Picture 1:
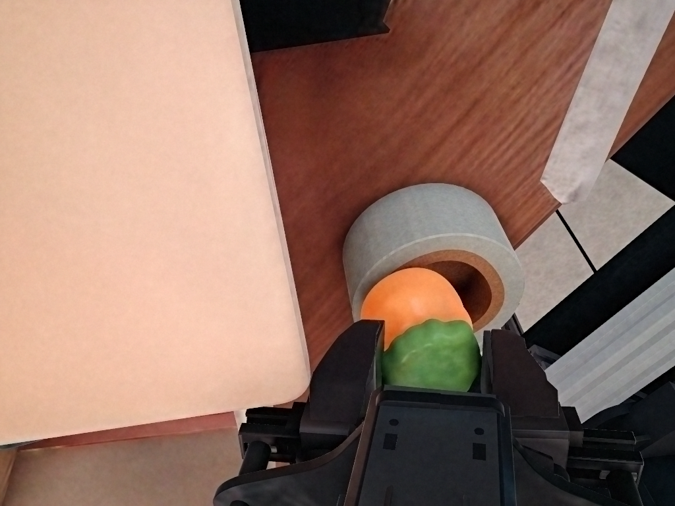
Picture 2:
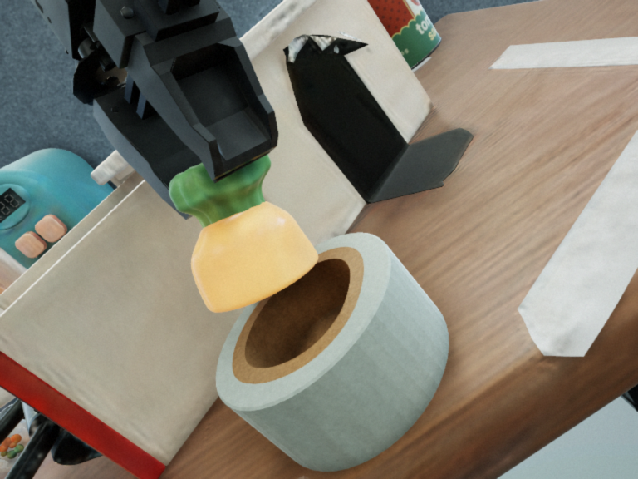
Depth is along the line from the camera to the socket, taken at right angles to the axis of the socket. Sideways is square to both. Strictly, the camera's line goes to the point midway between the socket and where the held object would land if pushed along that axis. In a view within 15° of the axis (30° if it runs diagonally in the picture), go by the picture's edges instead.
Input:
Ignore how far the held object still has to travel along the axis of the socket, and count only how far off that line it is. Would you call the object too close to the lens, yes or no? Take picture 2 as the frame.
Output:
No
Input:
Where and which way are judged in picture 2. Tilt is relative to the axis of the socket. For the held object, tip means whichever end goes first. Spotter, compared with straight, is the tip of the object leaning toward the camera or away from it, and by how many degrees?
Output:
Toward the camera, 10°
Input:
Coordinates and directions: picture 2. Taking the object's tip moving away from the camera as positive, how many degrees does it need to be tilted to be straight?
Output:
10°
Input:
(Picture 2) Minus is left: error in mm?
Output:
-1 mm
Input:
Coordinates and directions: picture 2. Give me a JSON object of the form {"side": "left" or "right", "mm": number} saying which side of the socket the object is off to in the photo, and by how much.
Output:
{"side": "left", "mm": 1}
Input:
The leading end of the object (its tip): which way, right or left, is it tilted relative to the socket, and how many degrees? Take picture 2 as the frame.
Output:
Left, 19°
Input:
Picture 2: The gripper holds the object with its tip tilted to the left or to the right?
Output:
The tip is tilted to the left.
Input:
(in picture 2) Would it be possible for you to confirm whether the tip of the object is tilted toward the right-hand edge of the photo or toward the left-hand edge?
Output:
It is tilted toward the left-hand edge.
